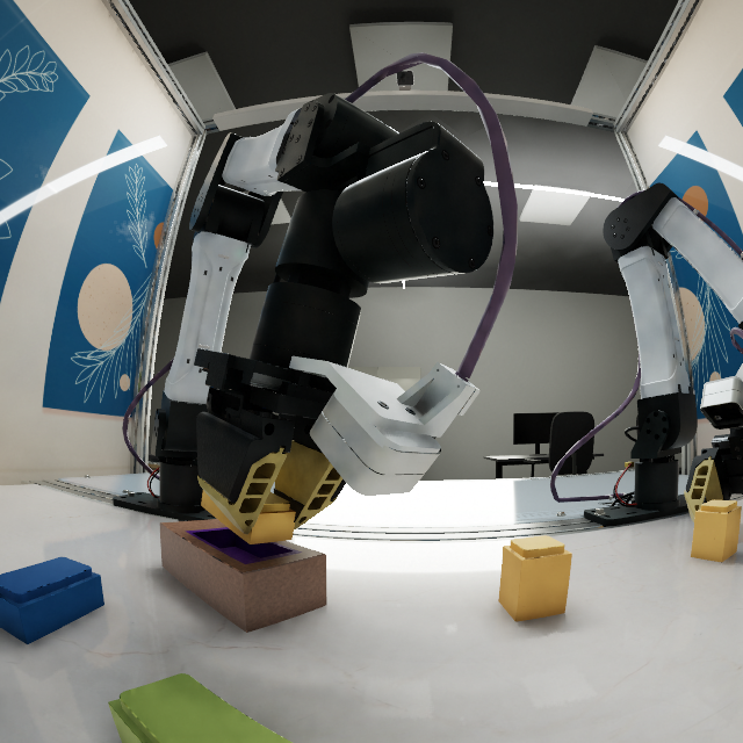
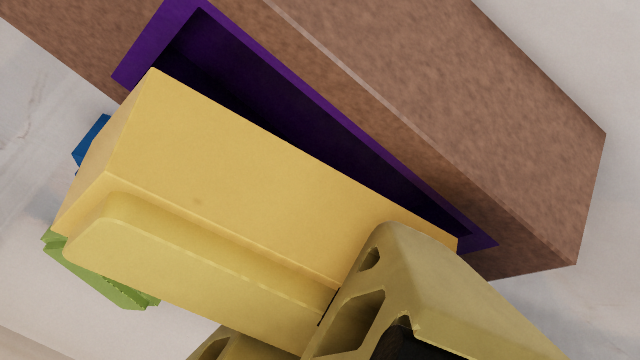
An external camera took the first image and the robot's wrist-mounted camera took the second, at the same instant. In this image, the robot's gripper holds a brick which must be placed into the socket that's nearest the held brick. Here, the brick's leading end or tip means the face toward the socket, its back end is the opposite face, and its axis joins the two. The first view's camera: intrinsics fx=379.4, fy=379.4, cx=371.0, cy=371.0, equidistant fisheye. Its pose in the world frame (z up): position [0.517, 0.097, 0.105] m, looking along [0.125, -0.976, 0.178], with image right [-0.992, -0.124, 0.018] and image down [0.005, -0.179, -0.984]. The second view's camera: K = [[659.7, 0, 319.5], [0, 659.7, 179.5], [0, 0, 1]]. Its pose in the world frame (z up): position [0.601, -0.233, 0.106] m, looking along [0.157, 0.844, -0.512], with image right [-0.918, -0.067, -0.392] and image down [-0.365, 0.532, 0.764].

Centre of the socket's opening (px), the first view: (238, 542)
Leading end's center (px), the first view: (243, 522)
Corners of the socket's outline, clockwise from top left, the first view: (191, 532), (234, 528), (293, 551), (244, 561)
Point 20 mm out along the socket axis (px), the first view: (238, 512)
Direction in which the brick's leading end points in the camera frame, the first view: [-0.19, 0.98, -0.11]
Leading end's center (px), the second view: (276, 189)
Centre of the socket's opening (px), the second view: (298, 158)
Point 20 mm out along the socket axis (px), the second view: (255, 236)
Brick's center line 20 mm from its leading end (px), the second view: (246, 287)
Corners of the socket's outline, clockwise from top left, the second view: (198, 6), (473, 233), (367, 263), (133, 86)
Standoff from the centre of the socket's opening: 12.2 mm
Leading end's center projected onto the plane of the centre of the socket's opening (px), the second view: (302, 141)
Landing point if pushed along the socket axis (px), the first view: (243, 540)
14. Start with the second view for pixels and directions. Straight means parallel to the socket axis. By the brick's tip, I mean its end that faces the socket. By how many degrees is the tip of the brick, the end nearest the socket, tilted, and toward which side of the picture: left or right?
11° to the left
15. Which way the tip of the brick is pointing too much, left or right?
It points too much to the left.
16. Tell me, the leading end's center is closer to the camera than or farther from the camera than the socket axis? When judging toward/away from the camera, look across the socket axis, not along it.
Closer
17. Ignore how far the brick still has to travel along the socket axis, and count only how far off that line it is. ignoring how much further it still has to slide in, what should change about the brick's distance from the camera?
make it farther
